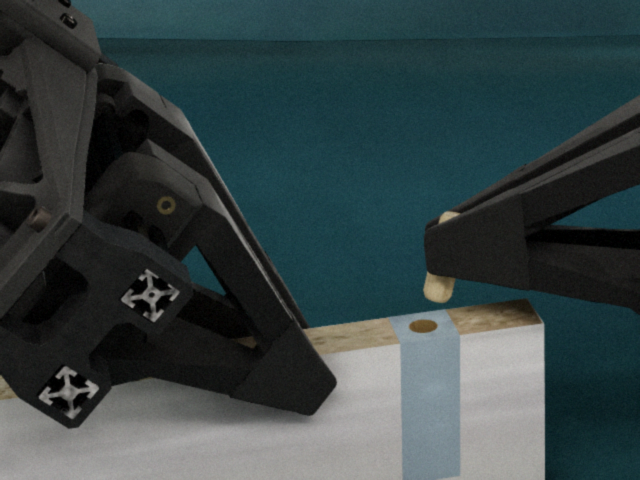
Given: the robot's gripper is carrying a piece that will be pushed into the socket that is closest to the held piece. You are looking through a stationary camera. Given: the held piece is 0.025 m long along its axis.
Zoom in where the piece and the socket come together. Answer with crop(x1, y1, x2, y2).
crop(360, 210, 520, 370)
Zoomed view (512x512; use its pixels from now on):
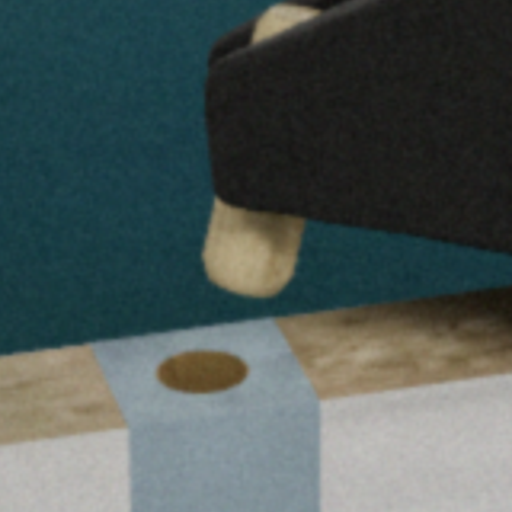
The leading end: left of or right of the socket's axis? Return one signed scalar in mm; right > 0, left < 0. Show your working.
Leading end at (243, 282), socket at (202, 372)
Gap along the axis ≈ 4.7 mm
Pushed straight in, it lands at (245, 330)
Its miss has a component of 45.6 px right
Scale that way ≈ 11.48 px/mm
Offset = 45.6 / 11.48 = 4.0 mm
Answer: +4.0
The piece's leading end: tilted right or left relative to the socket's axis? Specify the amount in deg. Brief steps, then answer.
Leading end at (243, 282)
20 mm back along its center line: (293, 69)
If it were straight, that would be at (233, 76)
The difference has a component of 60.0 px right
At about 11.61 px/mm, that's 60.0 / 11.61 = 5.2 mm
Its rear end leans asin(5.2 / 20) = 15° that way, so its leading end points left
Answer: left, 15°
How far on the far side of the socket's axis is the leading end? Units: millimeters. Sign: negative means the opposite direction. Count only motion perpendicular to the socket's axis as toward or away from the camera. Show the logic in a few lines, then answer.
Leading end at (243, 282), socket at (202, 372)
Gap along the axis ≈ 4.7 mm
Pushed straight in, it lands at (245, 330)
Its miss has a component of 40.0 px away from the camera
Scale that way ≈ 5.35 px/mm
Offset = 40.0 / 5.35 = 7.5 mm
Answer: +7.5
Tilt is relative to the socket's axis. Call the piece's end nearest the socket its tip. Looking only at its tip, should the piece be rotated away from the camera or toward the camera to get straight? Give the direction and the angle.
Away from the camera, 8°
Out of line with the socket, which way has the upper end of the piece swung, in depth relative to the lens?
Away from the lens
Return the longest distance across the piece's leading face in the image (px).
91 px
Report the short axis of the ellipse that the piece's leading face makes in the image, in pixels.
29 px
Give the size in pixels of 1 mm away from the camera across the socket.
5.4
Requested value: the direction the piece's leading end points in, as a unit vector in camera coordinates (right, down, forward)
[-0.20, 0.93, 0.30]
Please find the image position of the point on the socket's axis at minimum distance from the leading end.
(199, 324)
